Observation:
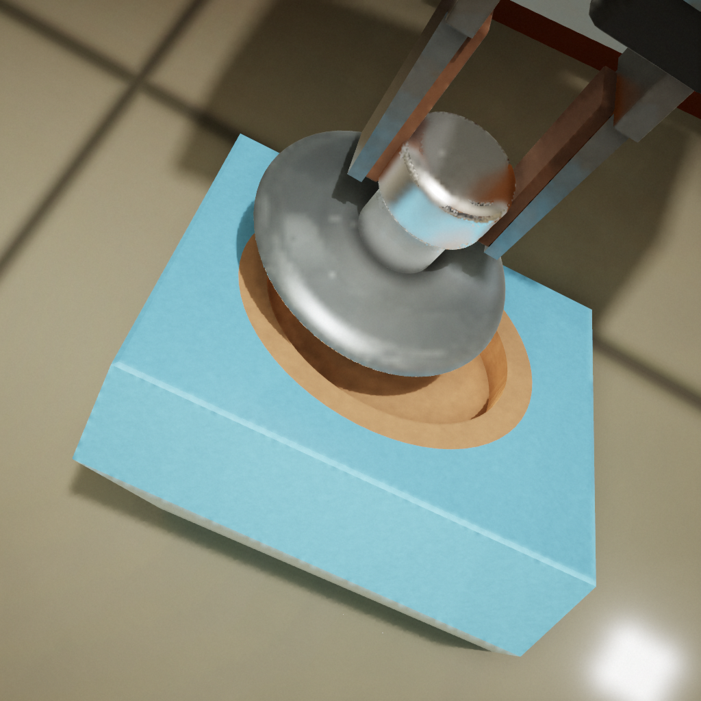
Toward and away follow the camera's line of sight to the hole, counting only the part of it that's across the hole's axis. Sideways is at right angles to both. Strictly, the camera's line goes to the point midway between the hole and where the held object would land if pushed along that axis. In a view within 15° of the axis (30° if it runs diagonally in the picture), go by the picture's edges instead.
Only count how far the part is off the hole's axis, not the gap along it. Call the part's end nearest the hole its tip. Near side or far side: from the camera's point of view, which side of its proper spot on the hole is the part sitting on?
Near side
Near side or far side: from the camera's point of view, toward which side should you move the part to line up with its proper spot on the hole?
Far side
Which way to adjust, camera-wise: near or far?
Far.
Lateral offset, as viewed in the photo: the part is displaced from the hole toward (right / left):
Left
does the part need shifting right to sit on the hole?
yes
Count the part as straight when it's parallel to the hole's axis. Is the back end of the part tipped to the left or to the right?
right
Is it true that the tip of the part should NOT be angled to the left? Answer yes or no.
yes
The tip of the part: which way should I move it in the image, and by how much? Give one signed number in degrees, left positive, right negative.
-8°
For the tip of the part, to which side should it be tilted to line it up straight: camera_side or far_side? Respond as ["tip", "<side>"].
["tip", "camera_side"]
